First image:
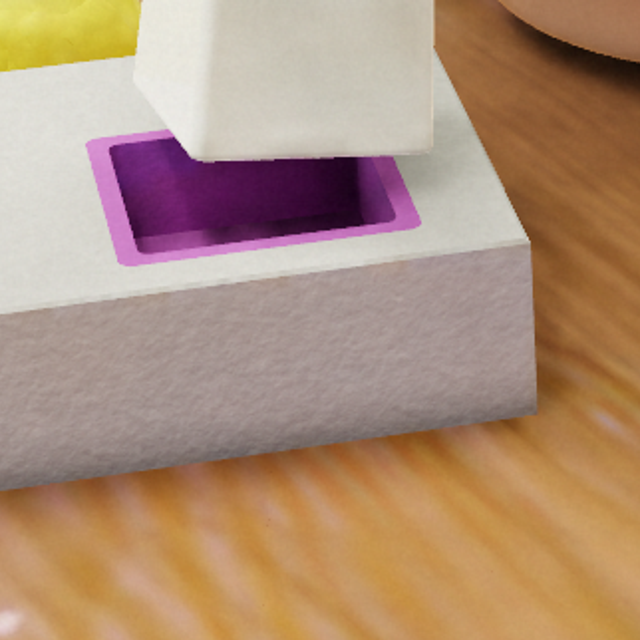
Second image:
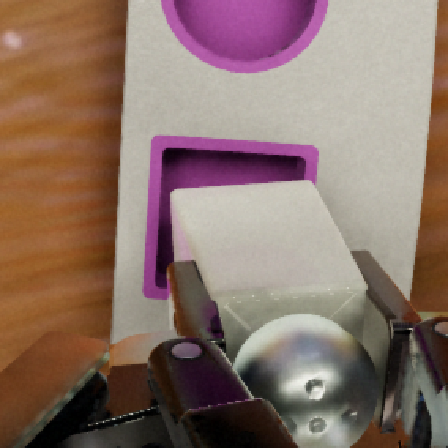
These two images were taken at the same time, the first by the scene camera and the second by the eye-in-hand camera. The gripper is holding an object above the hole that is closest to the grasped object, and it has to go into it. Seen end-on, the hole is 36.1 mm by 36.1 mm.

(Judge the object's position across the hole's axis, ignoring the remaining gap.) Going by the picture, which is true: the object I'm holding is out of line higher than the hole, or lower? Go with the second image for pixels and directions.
lower

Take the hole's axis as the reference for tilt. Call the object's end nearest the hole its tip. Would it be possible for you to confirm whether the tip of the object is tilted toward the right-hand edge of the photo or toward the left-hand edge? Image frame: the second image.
It is tilted toward the left-hand edge.

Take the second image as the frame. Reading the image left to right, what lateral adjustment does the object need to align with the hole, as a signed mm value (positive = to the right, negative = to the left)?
-3.1 mm

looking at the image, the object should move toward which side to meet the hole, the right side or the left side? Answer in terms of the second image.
the left side

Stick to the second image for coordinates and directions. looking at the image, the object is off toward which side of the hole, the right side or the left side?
the right side

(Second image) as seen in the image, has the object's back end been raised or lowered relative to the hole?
it's been lowered.

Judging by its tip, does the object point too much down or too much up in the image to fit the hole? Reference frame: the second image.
up

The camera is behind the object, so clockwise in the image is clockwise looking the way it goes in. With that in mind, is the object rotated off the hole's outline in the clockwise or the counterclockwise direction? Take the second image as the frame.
It's rotated off in the counterclockwise direction.
